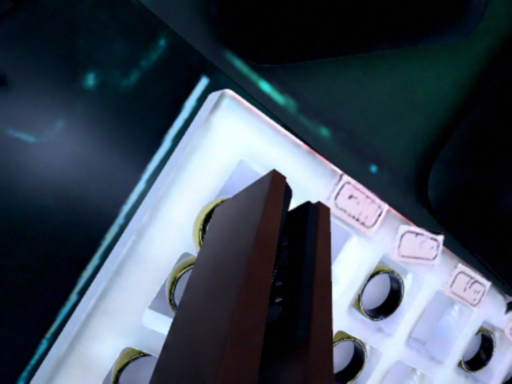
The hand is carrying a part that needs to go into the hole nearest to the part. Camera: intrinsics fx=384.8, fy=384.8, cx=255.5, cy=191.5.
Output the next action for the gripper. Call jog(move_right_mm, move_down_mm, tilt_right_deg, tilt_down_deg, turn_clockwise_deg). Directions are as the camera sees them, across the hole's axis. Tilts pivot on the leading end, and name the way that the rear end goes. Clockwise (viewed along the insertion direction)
jog(10.3, -4.9, -8, 6, 0)
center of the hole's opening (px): [252, 211]
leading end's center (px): [226, 231]
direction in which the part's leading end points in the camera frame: [-0.46, -0.06, 0.89]
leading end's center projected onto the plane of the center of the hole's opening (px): [223, 228]
